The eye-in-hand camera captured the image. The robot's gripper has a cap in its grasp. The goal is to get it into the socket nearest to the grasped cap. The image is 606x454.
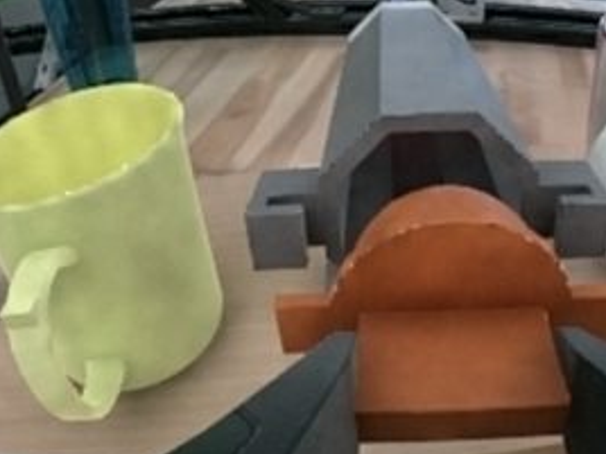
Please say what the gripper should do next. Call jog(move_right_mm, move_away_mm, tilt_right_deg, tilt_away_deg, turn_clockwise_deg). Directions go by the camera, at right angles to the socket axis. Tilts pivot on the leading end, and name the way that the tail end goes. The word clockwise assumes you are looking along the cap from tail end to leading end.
jog(-1.6, -5.7, 1, -3, 0)

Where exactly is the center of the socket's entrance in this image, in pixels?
(430, 216)

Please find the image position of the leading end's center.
(444, 259)

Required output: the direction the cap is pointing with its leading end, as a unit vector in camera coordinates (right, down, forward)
[0.00, -0.60, 0.80]

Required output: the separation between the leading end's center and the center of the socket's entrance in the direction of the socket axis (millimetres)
9.5 mm

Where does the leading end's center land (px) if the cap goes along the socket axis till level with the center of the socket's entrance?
(440, 237)

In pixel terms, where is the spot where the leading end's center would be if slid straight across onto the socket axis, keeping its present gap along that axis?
(433, 237)

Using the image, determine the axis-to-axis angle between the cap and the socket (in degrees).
3 deg
